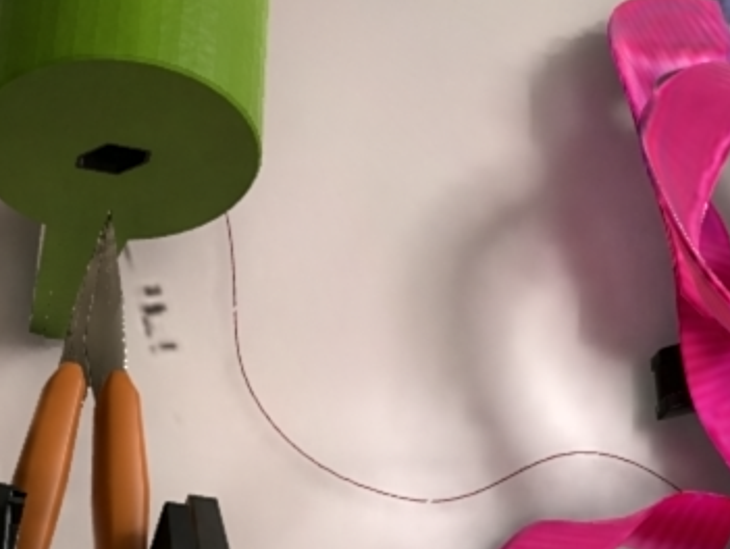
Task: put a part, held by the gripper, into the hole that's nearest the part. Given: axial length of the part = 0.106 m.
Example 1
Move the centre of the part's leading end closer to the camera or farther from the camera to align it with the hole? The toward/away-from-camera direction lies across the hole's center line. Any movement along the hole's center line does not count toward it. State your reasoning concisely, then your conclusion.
Leading end at (109, 213), hole at (112, 159)
Gap along the axis ≈ 11.8 mm
Pushed straight in, it lands at (115, 146)
Its miss has a component of 13.4 px closer to the camera
Scale that way ≈ 4.13 px/mm
Offset = 13.4 / 4.13 = 3.2 mm
Answer: farther
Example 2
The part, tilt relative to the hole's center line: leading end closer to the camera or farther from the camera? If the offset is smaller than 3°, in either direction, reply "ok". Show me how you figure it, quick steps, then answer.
If it were straight, the part would be seen about 56° from end-on
It's seen about 57° from end-on
Its tail end leans 57 - 56 = 1° farther from the camera, so its leading end points closer to the camera
Answer: ok
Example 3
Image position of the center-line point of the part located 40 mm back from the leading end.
(83, 465)
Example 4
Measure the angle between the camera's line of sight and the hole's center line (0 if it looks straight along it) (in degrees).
54°
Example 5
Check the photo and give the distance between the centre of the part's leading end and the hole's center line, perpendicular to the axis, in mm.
3.2 mm
